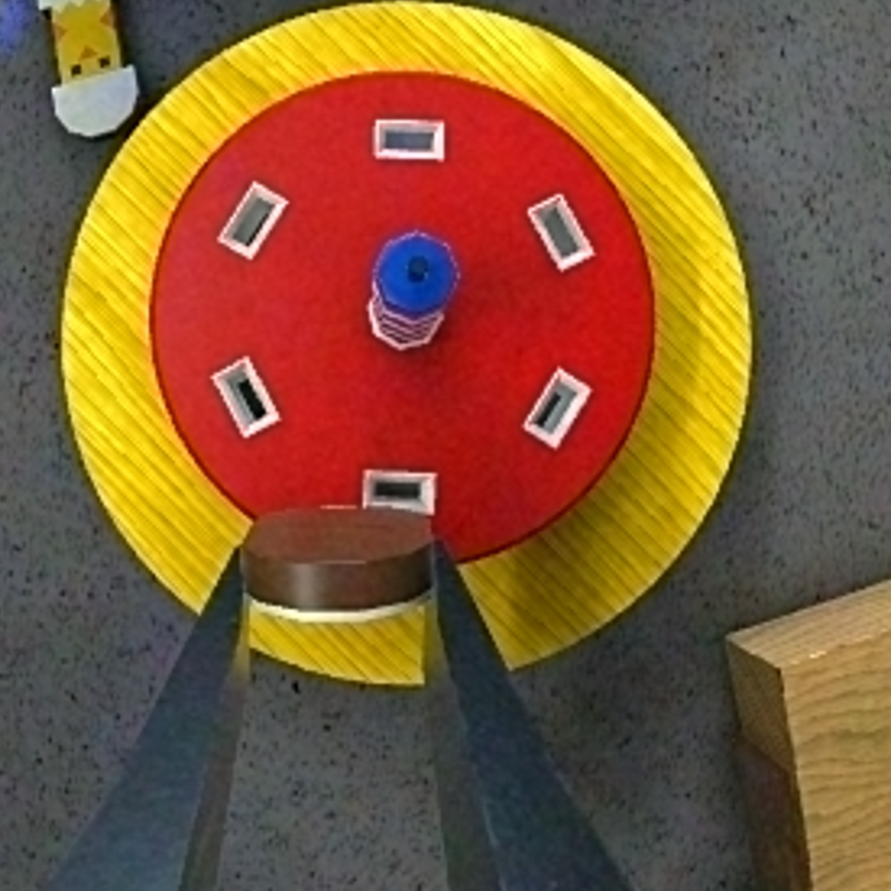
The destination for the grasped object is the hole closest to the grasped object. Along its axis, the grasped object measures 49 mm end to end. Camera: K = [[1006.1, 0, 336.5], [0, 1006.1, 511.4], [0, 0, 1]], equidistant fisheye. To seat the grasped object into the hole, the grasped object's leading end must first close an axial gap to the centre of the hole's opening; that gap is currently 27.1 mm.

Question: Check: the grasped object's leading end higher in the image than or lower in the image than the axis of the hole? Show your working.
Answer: Leading end at (346, 510), hole at (399, 492)
Gap along the axis ≈ 27.1 mm
Pushed straight in, it lands at (349, 500)
Its miss has a component of 8.0 px toward the bottom of the picture
Scale that way ≈ 5.02 px/mm
Offset = 8.0 / 5.02 = 1.6 mm
So: lower
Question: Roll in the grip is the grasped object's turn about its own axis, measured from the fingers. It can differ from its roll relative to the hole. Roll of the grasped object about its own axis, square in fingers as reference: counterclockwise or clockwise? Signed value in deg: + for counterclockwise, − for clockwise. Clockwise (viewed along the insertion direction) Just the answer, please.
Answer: 3
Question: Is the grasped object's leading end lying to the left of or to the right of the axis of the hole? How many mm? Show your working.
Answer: Leading end at (346, 510), hole at (399, 492)
Gap along the axis ≈ 27.1 mm
Pushed straight in, it lands at (349, 500)
Its miss has a component of 50.4 px left
Scale that way ≈ 5.03 px/mm
Offset = 50.4 / 5.03 = 10.0 mm
So: left, 10.0 mm
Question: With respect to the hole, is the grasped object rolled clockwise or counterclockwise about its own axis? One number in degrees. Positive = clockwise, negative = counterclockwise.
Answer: -3
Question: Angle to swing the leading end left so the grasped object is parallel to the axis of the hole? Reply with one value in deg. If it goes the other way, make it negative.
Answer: 1
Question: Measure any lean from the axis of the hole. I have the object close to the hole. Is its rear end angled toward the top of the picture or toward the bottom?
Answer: Bottom
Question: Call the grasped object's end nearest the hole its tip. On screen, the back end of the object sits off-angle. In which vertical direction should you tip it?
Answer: Up
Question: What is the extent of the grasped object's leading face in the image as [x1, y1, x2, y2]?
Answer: [323, 504, 370, 516]
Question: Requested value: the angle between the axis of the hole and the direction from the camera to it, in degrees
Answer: 4°
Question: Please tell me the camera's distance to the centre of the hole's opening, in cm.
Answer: 20.0 cm
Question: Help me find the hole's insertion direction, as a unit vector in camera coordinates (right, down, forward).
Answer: [0.03, -0.07, 1.00]
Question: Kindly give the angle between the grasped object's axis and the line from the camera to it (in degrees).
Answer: 12°
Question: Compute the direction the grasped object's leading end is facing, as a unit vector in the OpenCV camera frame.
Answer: [0.04, -0.21, 0.98]
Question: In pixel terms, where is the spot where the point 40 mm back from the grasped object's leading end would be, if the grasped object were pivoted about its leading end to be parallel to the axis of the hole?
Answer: (341, 531)
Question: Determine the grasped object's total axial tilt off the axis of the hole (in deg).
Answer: 8°
